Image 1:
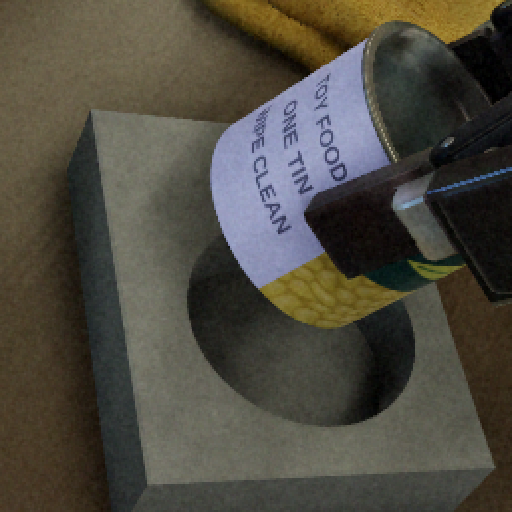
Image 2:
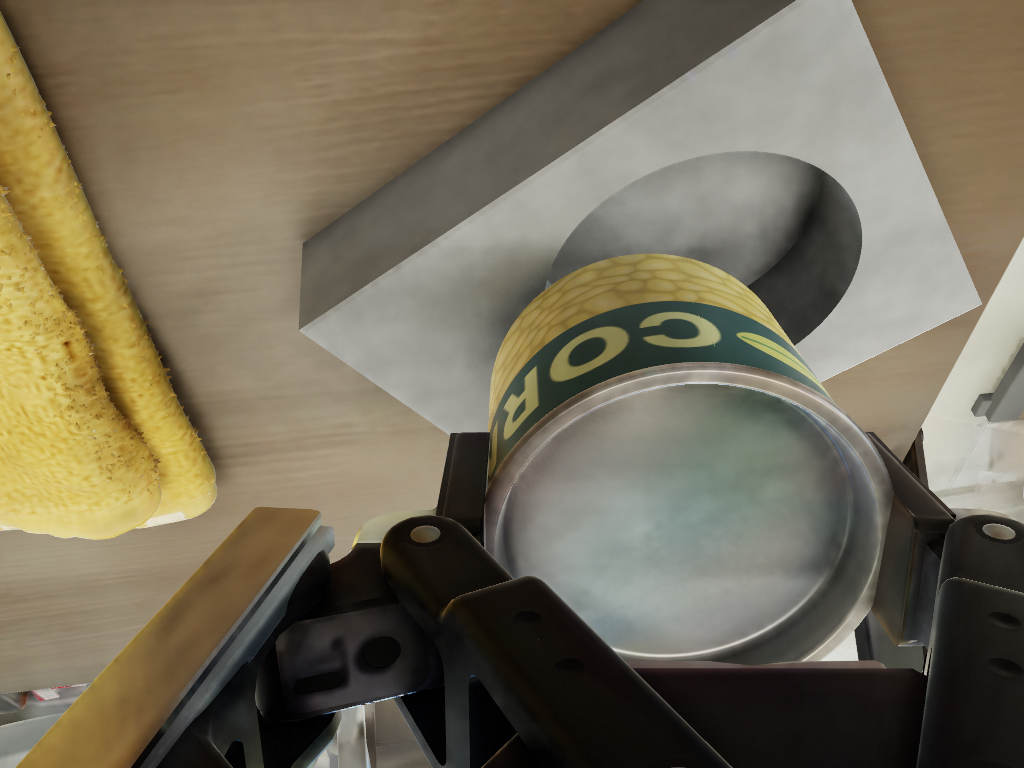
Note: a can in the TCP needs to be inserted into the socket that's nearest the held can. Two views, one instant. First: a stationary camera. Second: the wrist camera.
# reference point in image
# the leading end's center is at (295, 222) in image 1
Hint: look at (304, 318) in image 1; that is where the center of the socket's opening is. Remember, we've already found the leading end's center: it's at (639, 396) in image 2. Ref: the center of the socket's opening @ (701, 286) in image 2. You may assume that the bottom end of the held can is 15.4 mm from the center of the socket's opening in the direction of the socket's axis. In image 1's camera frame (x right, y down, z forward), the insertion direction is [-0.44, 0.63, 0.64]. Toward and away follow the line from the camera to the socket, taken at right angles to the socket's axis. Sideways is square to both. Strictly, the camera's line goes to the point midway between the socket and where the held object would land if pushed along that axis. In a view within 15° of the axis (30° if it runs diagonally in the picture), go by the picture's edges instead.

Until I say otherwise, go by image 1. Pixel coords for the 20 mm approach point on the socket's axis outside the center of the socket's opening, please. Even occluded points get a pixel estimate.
(332, 276)
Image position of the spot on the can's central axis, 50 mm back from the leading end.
(434, 142)
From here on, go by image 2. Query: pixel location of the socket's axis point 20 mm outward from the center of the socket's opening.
(727, 355)
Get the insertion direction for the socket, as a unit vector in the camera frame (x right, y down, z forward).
[-0.12, -0.76, 0.64]
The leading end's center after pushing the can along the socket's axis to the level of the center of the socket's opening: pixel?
(625, 344)
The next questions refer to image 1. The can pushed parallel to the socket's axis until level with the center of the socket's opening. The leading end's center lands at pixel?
(275, 254)
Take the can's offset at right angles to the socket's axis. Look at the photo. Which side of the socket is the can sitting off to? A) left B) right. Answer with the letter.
A
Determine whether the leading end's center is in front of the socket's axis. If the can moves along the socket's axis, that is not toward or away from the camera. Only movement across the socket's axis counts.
no
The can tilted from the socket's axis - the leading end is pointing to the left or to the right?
left
